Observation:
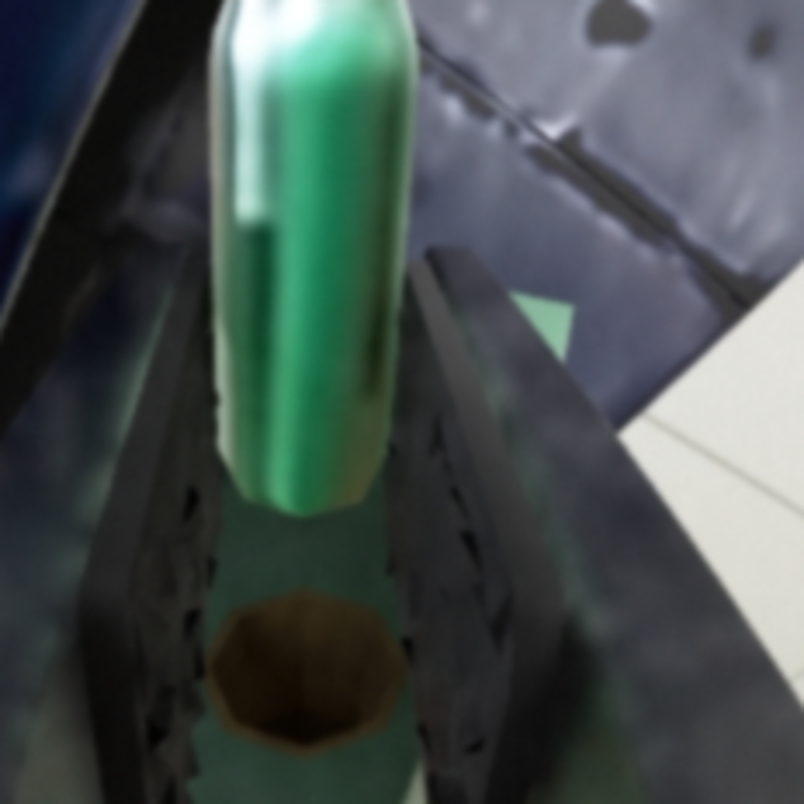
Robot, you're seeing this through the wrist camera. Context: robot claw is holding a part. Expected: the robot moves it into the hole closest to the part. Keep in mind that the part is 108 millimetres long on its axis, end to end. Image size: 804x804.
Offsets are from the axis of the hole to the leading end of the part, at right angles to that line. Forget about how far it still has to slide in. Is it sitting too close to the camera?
No
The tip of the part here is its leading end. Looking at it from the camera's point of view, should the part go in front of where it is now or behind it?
front
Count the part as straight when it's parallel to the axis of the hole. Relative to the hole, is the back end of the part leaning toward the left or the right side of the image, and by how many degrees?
Toward the right side, 2 degrees
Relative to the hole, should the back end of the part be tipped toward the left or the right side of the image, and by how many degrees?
Toward the left side, 2 degrees
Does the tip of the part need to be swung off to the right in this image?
Yes.
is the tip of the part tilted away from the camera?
yes
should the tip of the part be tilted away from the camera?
no
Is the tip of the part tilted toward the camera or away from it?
away
